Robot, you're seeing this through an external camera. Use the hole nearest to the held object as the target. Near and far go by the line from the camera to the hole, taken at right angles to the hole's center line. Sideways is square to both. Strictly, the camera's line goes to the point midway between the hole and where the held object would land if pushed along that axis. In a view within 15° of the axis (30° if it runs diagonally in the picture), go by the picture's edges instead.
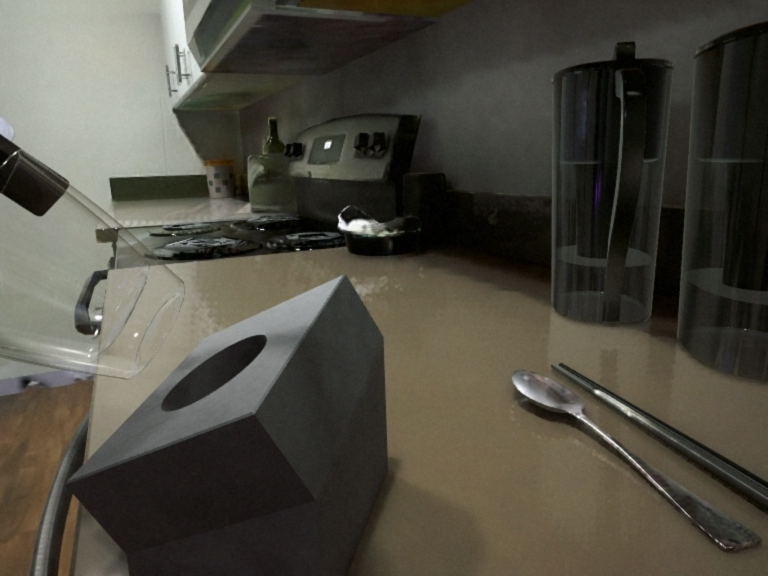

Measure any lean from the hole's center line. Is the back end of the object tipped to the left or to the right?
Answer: left
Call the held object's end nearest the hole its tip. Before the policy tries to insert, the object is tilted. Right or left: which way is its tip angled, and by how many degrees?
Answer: Right, 26.7 degrees
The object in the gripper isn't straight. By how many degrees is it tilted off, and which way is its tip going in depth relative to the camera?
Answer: 6.7°, tip away from the camera
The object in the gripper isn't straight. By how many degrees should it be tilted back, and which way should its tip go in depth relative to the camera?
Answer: 6.7°, tip toward the camera
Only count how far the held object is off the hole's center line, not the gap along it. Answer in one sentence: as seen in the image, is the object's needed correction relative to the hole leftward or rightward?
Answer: Its needed correction is rightward.
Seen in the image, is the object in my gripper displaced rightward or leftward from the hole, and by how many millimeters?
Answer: Leftward, 9.1 mm
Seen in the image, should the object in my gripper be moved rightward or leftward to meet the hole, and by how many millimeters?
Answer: Rightward, 9.1 mm
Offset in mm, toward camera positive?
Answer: 3.1 mm
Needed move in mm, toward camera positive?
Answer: -3.1 mm
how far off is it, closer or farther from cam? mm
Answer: closer, 3.1 mm
